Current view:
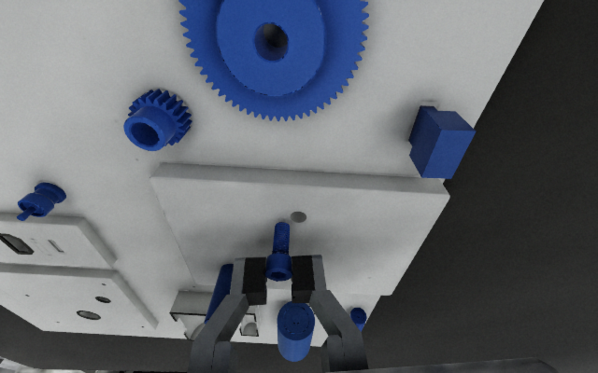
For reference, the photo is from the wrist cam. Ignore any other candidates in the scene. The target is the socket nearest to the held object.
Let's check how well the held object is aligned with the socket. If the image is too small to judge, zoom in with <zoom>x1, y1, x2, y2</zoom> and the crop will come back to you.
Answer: <zoom>240, 200, 340, 300</zoom>
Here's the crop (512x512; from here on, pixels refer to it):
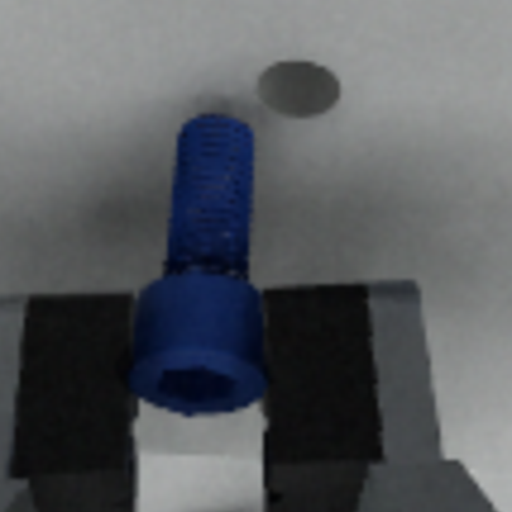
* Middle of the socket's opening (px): (297, 90)
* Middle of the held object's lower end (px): (216, 134)
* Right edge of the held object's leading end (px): (255, 137)
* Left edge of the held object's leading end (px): (177, 132)
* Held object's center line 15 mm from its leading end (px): (206, 256)
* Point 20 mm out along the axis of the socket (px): (289, 244)
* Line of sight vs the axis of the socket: 47 degrees
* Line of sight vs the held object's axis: 53 degrees
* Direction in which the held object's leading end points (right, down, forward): [0.01, -0.70, 0.72]
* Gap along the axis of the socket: 3 mm
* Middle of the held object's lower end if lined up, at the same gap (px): (296, 114)
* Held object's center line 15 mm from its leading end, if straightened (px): (203, 250)
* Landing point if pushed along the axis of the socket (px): (219, 110)
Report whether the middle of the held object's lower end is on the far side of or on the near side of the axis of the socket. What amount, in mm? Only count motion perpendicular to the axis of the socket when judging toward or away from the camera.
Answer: 4 mm to the far side
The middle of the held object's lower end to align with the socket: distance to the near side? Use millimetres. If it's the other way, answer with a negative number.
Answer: +4
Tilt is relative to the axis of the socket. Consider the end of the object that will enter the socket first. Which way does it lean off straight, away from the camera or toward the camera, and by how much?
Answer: Toward the camera, 4°
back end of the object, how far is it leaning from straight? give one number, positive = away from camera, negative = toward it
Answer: +4°
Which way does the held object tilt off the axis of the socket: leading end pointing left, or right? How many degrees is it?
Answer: 2 degrees left
